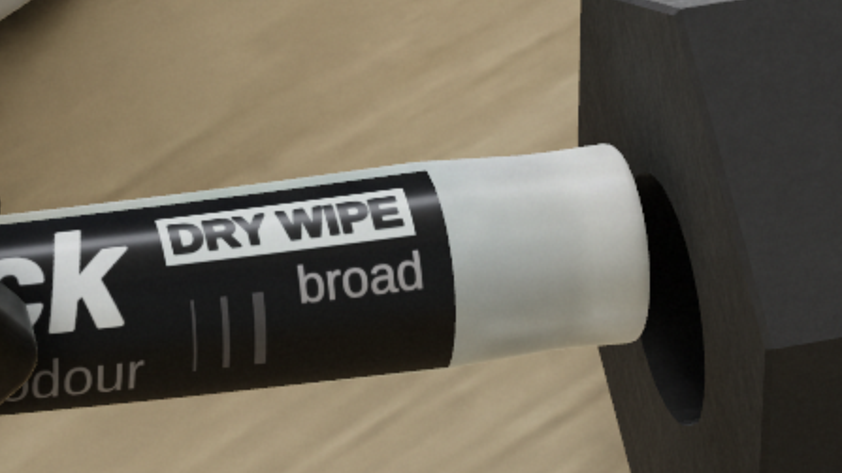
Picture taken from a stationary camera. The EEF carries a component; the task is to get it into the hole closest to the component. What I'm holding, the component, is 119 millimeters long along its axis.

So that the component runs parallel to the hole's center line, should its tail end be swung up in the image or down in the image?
Down

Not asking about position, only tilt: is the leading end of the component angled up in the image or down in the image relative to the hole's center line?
Down

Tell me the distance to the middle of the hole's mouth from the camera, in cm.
50.7 cm

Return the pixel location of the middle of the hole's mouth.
(664, 302)

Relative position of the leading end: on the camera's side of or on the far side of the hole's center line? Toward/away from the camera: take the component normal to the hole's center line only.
Camera's side

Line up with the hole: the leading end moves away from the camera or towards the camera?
Away

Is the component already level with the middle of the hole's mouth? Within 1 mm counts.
No

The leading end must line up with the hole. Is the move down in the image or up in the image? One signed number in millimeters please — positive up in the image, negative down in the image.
-5.8

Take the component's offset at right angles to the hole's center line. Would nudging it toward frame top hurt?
Yes

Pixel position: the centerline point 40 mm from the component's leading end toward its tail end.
(186, 294)

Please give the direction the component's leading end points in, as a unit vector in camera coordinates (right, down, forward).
[0.95, -0.10, 0.31]

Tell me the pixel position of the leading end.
(621, 244)

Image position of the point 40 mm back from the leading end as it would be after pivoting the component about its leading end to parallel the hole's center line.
(186, 318)
